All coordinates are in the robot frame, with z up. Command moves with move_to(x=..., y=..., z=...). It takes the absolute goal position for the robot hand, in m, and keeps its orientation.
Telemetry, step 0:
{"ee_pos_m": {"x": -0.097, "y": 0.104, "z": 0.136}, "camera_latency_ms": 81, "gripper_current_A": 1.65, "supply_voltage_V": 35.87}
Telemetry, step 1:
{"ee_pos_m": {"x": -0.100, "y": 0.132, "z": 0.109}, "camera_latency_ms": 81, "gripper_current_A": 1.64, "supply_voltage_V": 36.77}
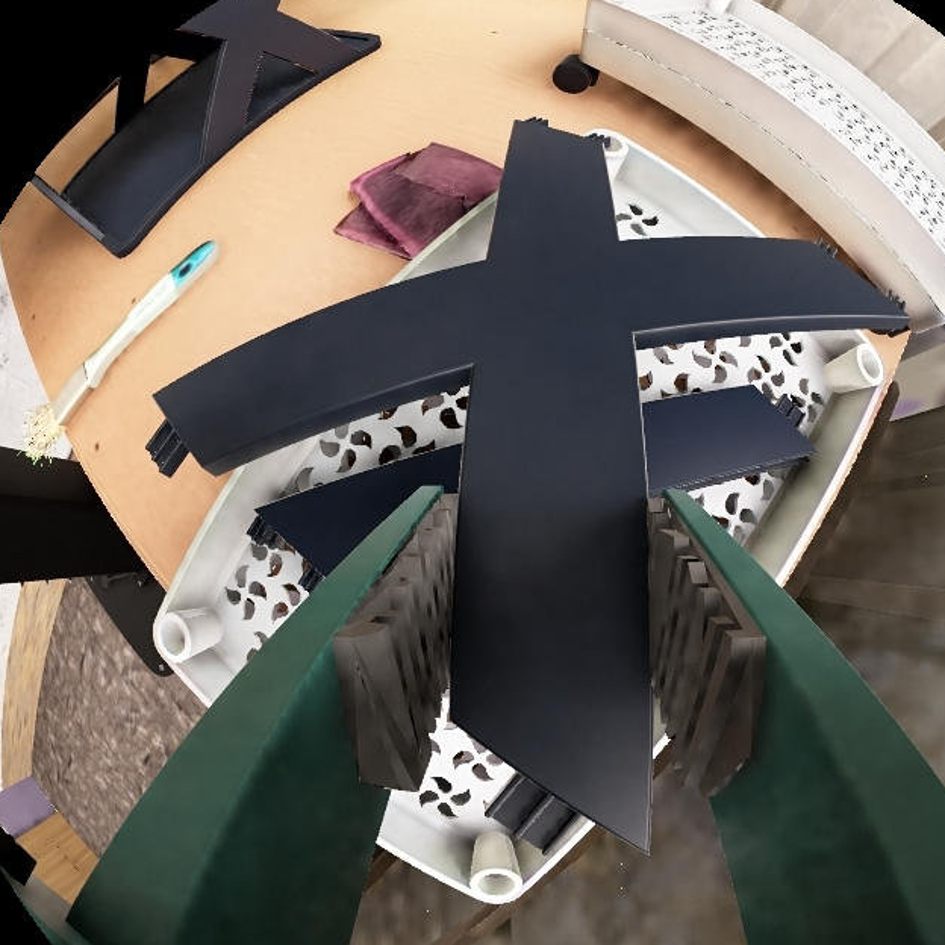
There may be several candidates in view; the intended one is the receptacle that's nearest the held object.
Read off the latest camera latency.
81 ms

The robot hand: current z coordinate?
0.109 m

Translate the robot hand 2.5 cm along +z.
move_to(x=-0.100, y=0.132, z=0.134)
